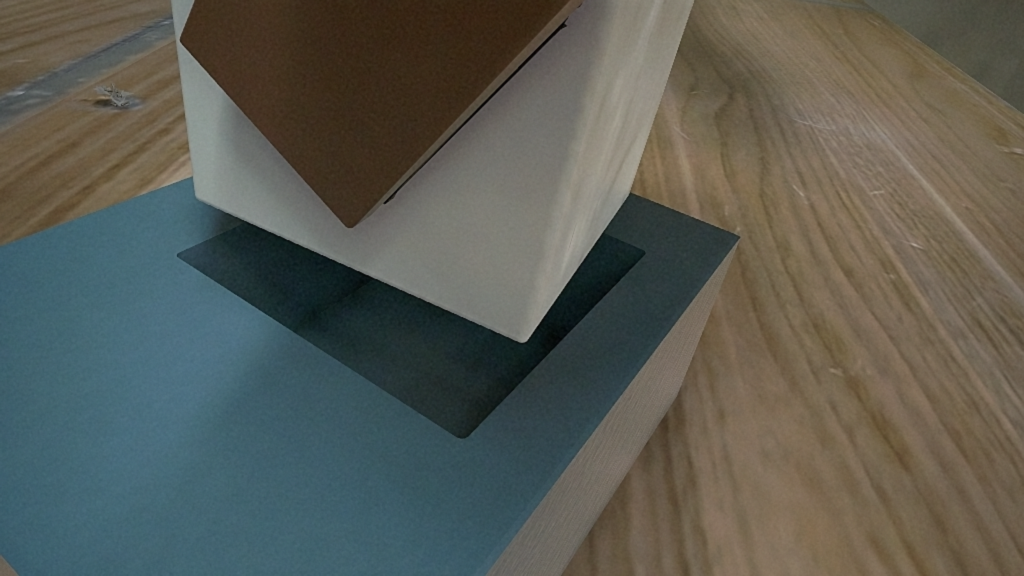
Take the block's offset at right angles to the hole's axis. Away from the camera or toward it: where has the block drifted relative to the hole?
Away from it
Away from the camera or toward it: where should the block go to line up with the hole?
Toward it
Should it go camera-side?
Yes.
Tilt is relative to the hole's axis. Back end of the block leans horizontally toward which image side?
Right
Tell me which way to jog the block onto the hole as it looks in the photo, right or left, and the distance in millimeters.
Left, 1 millimeter
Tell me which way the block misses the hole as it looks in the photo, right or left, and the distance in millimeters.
Right, 1 millimeter
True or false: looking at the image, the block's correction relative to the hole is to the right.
False
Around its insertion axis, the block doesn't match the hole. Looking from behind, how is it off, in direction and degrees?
Counter-clockwise by 10°
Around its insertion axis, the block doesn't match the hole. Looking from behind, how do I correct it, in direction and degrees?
Clockwise by 10°
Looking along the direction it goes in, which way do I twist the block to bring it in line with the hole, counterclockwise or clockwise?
Twist it 10° clockwise.
